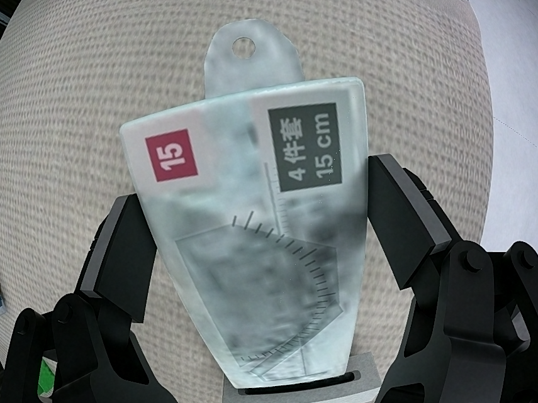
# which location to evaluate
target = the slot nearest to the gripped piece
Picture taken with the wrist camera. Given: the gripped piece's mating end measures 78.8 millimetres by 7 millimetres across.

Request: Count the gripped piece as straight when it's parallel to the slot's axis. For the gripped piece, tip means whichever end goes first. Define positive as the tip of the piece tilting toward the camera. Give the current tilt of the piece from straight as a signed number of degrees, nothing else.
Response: 2
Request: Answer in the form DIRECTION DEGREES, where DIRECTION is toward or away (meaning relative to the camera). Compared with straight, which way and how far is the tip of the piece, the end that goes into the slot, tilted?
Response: toward 2
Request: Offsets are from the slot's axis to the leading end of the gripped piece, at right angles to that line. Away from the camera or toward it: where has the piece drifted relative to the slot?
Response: Away from it
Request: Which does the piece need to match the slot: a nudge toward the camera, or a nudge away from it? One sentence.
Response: It needs a nudge toward the camera.
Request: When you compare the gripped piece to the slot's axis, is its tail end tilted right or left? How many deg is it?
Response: 0 degrees
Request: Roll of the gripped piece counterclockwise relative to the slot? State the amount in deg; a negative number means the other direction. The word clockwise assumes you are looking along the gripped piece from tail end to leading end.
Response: 1
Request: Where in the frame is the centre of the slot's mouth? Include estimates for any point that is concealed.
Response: [299, 385]
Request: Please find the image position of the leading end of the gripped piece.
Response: [289, 381]
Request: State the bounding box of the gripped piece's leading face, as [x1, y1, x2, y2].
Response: [234, 367, 345, 389]
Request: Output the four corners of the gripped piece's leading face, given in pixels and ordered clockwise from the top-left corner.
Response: [235, 381], [343, 367], [345, 374], [234, 389]
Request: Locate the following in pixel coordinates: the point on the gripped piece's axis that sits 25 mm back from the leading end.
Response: [287, 367]
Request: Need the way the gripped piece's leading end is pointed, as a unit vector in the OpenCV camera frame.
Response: [0.14, 0.91, 0.38]
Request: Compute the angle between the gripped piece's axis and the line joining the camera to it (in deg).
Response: 22
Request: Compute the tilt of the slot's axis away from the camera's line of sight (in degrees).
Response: 19
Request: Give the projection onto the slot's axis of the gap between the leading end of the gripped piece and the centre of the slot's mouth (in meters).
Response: 0.0054
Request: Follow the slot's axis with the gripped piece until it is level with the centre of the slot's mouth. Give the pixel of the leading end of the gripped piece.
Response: [290, 383]
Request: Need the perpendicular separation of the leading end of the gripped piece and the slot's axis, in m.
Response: 0.0073
